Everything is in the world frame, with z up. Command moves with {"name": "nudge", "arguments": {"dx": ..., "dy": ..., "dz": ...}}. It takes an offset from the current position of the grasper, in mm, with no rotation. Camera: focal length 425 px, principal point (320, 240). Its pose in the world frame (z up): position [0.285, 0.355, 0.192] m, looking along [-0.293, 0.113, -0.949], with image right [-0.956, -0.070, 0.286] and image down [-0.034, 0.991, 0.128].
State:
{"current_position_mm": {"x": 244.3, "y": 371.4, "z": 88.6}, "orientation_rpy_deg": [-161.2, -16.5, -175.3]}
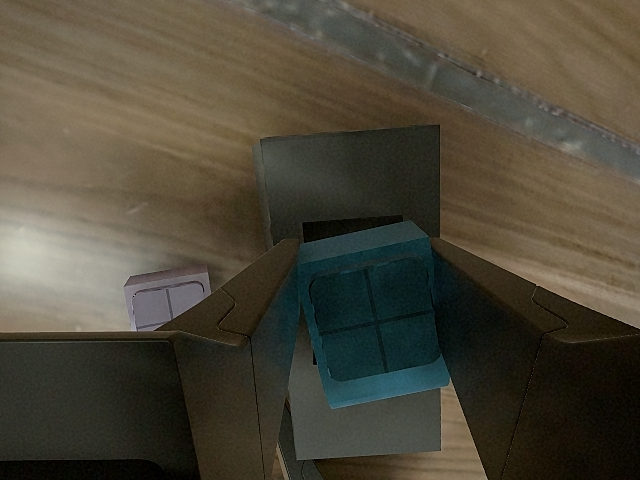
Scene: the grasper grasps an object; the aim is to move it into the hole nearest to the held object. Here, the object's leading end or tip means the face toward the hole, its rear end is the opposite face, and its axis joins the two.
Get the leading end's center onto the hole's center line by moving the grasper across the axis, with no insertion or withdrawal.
{"name": "nudge", "arguments": {"dx": 0.7, "dy": 3.3, "dz": -0.8}}

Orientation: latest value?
[-161.2, -16.5, -175.3]
